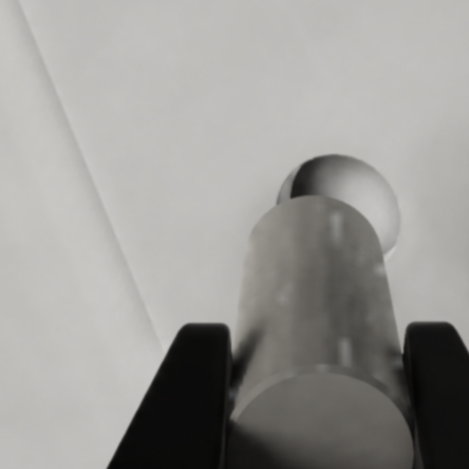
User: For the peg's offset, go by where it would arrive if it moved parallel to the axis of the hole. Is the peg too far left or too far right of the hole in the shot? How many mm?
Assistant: Right, 2.8 mm
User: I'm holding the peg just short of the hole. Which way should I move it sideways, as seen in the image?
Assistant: Left.
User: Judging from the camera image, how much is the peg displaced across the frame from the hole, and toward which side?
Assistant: 2.8 mm toward the right
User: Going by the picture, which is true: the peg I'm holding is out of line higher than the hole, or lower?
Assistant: higher
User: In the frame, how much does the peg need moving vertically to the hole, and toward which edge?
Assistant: 1.5 mm, toward the bottom edge
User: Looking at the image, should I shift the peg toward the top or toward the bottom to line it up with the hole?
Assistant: Shift it toward the bottom of the image.
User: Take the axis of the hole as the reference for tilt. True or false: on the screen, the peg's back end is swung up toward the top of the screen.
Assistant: False
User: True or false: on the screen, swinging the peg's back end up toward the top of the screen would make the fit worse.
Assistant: False
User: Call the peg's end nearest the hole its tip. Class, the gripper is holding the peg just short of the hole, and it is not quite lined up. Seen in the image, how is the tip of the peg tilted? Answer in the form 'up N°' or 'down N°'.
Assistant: up 2°
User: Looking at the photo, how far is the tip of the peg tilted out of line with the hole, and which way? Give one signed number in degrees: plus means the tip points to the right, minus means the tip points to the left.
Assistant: -15°
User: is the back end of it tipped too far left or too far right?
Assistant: right
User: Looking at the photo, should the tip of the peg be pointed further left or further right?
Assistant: It should be pointed further right.
